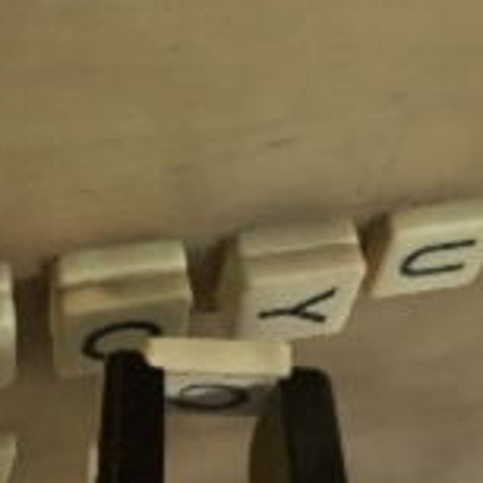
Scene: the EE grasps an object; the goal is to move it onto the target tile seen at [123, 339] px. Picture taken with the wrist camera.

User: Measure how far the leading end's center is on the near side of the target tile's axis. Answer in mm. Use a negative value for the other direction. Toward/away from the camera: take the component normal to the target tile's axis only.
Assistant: 6.8

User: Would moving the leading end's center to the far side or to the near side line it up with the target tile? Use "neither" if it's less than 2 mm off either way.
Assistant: far side

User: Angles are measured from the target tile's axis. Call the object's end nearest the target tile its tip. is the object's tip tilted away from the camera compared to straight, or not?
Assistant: no

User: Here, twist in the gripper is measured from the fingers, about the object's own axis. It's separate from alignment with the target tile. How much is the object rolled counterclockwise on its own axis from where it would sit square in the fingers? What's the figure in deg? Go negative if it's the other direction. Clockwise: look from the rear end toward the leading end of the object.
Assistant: 3

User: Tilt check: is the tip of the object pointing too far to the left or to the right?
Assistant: right

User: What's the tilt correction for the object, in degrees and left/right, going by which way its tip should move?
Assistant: 13° left

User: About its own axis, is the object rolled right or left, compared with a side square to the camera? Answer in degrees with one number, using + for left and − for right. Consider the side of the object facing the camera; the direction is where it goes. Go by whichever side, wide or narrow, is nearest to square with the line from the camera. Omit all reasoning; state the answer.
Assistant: -6

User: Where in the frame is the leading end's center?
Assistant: (208, 362)

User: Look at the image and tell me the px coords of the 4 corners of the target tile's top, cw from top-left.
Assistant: (58, 315), (195, 295), (182, 361), (55, 381)

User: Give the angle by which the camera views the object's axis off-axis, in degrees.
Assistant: 72°

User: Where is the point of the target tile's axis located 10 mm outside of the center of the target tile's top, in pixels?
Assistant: (136, 408)

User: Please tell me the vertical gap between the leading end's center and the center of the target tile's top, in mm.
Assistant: 9.3 mm

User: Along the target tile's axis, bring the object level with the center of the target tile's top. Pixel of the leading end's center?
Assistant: (193, 299)

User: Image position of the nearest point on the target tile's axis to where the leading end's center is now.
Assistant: (136, 403)
